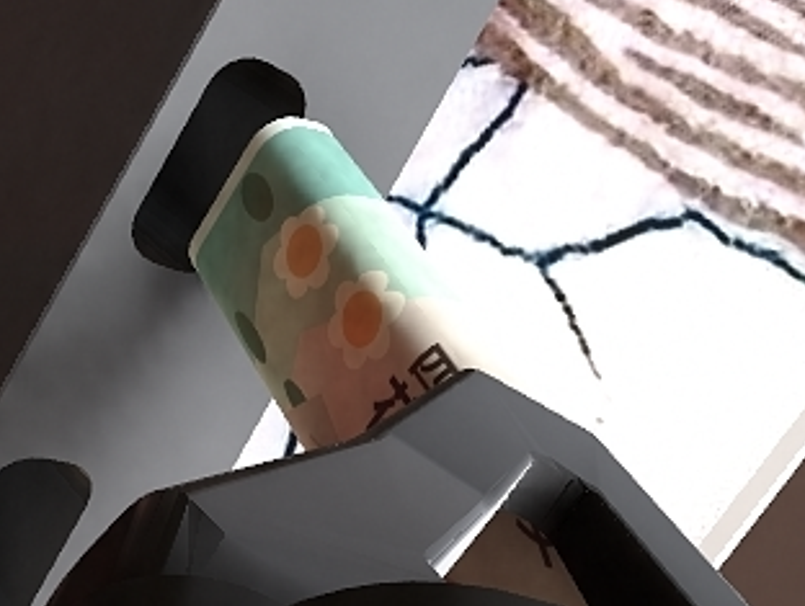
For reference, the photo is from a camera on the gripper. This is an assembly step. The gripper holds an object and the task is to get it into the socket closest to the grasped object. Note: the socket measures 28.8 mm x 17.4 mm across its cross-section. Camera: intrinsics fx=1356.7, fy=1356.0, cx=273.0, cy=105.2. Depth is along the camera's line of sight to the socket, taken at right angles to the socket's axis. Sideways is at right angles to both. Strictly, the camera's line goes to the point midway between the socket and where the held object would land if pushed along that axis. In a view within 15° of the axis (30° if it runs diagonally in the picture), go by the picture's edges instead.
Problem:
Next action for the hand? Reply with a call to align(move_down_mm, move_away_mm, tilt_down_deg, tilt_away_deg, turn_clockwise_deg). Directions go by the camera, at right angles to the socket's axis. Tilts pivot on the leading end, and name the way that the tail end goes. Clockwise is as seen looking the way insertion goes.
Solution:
align(0.0, -0.2, -14, 0, 11)
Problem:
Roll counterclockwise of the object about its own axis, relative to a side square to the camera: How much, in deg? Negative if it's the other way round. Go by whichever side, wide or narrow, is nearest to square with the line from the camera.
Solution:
33.3
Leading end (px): [257, 193]
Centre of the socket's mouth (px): [221, 167]
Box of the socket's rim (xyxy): [132, 57, 305, 273]
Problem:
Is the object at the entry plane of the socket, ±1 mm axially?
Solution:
No
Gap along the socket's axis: 7.8 mm
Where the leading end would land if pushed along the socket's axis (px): [222, 167]
